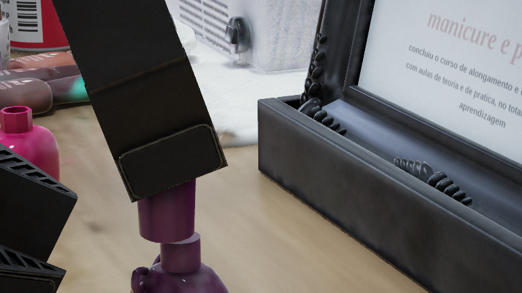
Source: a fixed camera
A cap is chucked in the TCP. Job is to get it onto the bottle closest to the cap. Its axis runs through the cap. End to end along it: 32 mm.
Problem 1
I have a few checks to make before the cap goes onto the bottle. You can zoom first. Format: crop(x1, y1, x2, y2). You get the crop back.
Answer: crop(110, 160, 220, 270)
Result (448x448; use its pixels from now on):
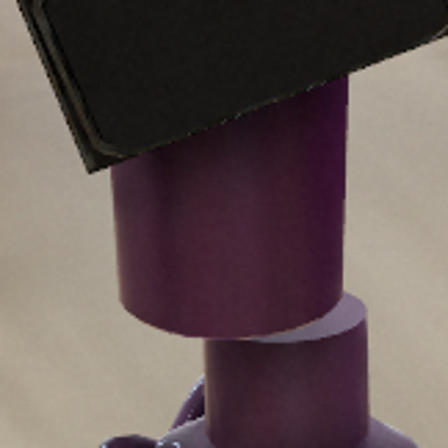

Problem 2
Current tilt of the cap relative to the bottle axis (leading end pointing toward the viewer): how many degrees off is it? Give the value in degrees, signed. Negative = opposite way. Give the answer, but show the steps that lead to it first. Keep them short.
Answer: If it were straight, the cap would be seen about 70° from end-on
It's seen about 69° from end-on
Its back end leans 70 - 69 = 1° toward the viewer, so its leading end points away from the viewer
=> -1

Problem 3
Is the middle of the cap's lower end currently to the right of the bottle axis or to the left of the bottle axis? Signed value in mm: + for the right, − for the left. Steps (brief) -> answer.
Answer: Leading end at [231, 301], bottle at [284, 312]
Gap along the axis ≈ 4.1 mm
Pushed straight on, it lands at [233, 358]
Its miss has a component of 52.7 px to the left
Scale that way ≈ 14.56 px/mm
Offset = 52.7 / 14.56 = 3.6 mm
=> -3.6

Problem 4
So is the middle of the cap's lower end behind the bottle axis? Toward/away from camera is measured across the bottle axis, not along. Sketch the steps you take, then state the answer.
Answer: Leading end at [231, 301], bottle at [284, 312]
Gap along the axis ≈ 4.1 mm
Pushed straight on, it lands at [233, 358]
Its miss has a component of 43.7 px toward the viewer
Scale that way ≈ 5.15 px/mm
Offset = 43.7 / 5.15 = 8.5 mm
=> no

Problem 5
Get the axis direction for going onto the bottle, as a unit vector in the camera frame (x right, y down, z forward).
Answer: [0.01, 0.96, 0.29]

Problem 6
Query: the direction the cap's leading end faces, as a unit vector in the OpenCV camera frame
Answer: [-0.01, 0.95, 0.31]

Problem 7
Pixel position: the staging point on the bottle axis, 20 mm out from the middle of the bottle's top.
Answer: [276, 39]
